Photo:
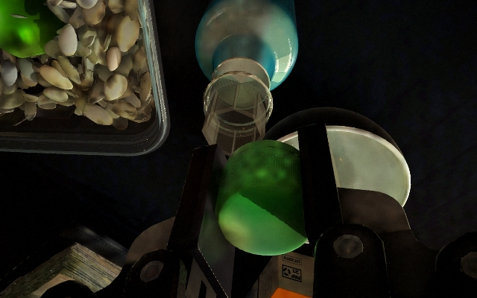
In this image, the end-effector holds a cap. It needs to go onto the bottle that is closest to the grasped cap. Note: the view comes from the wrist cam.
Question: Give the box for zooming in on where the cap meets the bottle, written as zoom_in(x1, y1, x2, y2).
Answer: zoom_in(100, 20, 360, 280)
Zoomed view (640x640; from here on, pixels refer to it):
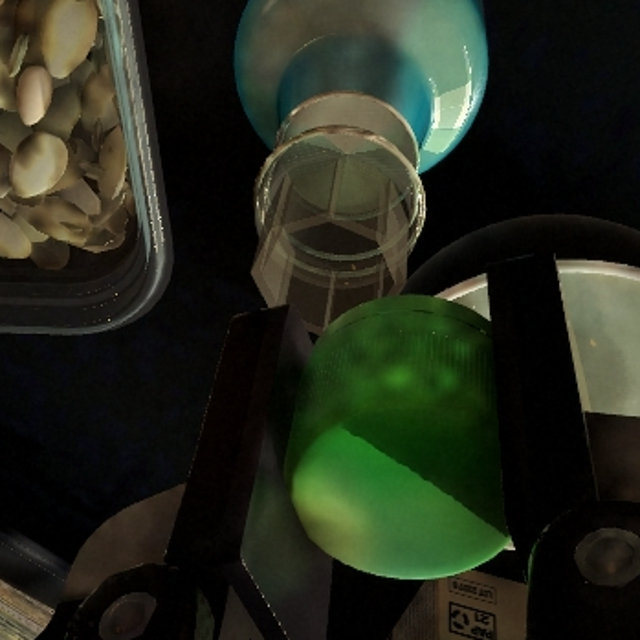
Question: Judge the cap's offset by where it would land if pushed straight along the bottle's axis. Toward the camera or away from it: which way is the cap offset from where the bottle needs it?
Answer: Toward
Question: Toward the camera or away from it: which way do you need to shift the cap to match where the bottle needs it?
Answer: Away
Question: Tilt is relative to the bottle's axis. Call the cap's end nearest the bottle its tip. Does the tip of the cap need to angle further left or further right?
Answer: Further left
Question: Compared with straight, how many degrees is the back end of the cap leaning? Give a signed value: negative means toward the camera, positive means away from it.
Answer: -5°
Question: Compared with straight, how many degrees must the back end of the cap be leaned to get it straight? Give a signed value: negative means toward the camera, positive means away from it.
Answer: +5°
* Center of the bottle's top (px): [328, 278]
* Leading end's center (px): [413, 384]
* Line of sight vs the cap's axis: 38°
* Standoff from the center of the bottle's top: 20.7 mm
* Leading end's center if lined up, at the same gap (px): [312, 381]
